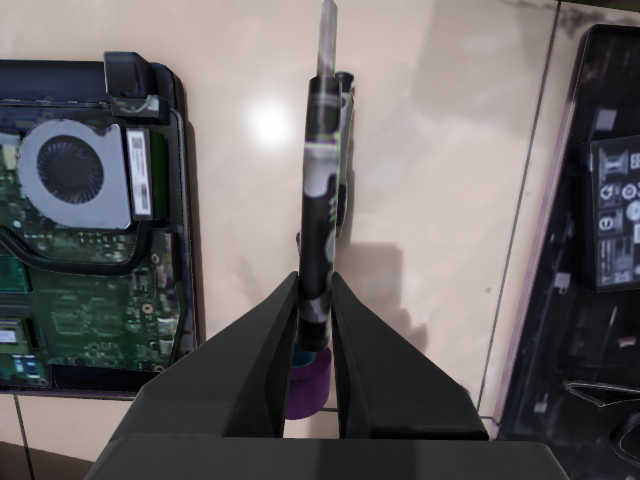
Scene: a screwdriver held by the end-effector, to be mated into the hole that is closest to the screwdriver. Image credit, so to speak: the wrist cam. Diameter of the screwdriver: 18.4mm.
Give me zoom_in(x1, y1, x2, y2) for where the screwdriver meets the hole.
zoom_in(250, 230, 420, 400)
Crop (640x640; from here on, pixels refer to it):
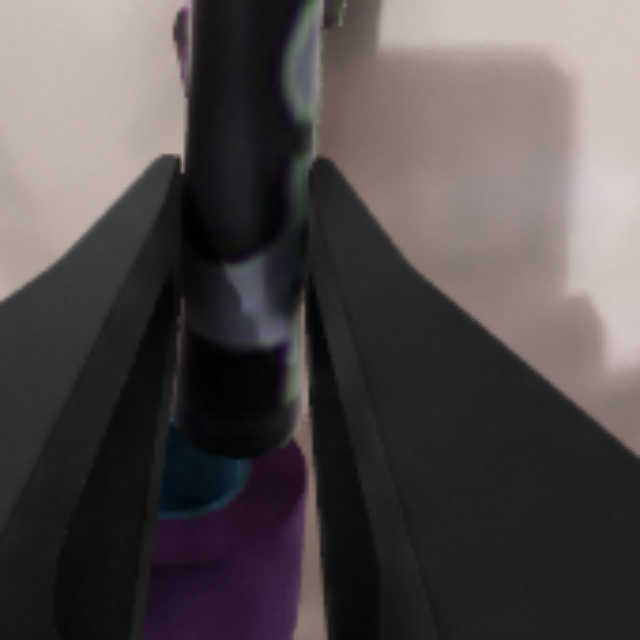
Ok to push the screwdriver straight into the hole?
Not yet. Tilt the screwdriver's rear end 9 deg away from the viewer, pivoting on its leading end. Shift the screwdriver 9 mm to the left and 1 mm away from the viewer. Then push it straight in.
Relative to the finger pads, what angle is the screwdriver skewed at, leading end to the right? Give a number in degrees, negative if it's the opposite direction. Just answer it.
-2
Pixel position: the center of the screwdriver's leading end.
(237, 416)
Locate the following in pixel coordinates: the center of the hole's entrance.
(173, 463)
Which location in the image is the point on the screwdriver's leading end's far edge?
(237, 371)
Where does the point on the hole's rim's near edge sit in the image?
(168, 512)
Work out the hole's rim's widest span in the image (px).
136 px
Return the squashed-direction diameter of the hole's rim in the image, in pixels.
89 px
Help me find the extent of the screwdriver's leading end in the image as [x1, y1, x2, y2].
[172, 371, 302, 467]
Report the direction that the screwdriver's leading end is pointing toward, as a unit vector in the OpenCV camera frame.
[-0.05, 0.95, 0.32]
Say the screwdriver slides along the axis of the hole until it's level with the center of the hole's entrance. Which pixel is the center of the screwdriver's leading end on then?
(234, 469)
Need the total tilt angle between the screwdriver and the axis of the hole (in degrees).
9 deg
